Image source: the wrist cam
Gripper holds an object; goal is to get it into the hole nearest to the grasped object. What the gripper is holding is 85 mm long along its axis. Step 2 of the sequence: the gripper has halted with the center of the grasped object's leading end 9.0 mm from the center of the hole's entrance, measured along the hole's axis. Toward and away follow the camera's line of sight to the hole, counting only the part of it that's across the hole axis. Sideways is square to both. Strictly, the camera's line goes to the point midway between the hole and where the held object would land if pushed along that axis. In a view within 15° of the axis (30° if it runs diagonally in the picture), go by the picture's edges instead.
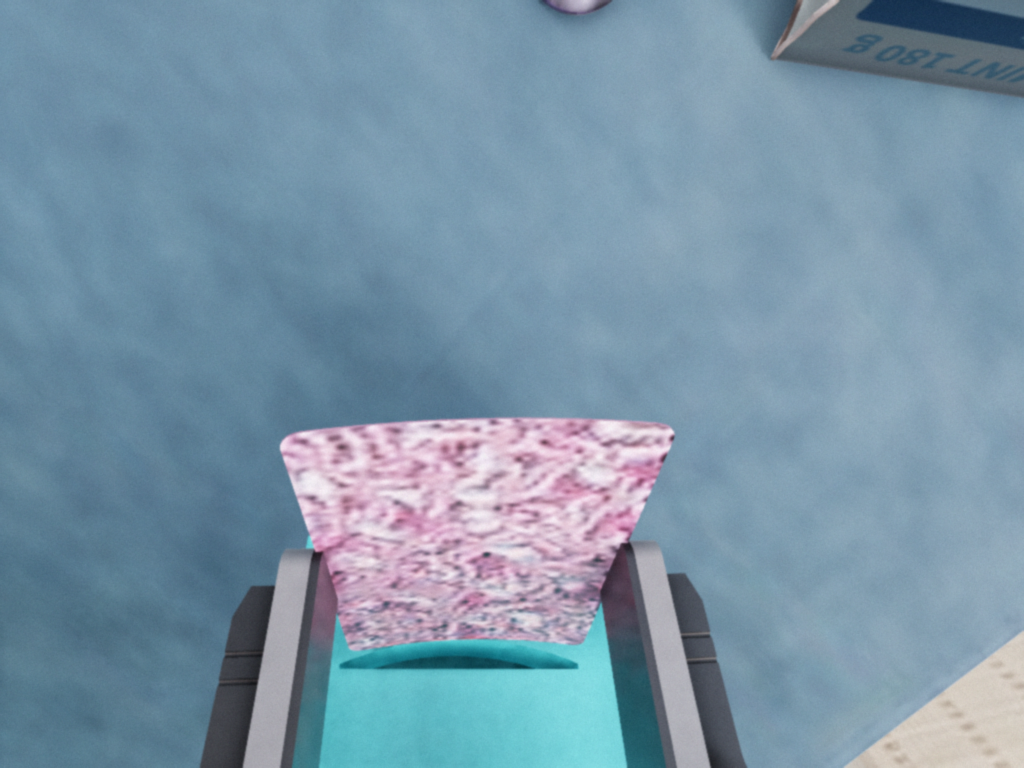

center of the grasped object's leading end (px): x=468, y=643
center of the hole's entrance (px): x=463, y=653
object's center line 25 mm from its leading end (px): x=471, y=601
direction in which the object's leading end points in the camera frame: [-0.08, 0.67, 0.74]
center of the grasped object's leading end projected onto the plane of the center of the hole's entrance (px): x=463, y=655

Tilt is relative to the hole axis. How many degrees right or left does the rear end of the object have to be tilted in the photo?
6.5° right.

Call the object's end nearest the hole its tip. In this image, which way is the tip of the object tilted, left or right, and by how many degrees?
Right, 6.5 degrees
